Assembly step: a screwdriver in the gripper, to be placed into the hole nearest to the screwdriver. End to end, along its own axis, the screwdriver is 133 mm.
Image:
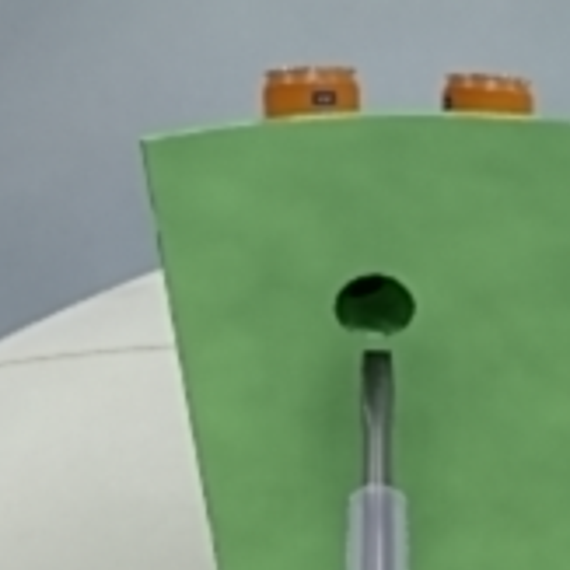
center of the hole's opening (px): [374, 307]
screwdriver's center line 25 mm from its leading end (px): [377, 515]
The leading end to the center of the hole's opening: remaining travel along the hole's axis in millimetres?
Hard to tell from nearly end-on: probably 0 to 7 mm. A look from the side would help.
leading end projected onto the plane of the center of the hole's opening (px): [375, 347]
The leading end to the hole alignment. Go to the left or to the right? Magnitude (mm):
left, 0.2 mm
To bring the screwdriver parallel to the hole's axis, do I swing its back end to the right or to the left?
right
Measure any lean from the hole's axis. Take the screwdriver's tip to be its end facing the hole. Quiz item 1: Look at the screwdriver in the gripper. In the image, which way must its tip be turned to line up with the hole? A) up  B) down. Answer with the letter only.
B
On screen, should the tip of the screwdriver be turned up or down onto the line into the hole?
down
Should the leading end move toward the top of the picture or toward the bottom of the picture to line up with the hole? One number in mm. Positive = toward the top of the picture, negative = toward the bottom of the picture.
+5.0
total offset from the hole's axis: 5.0 mm
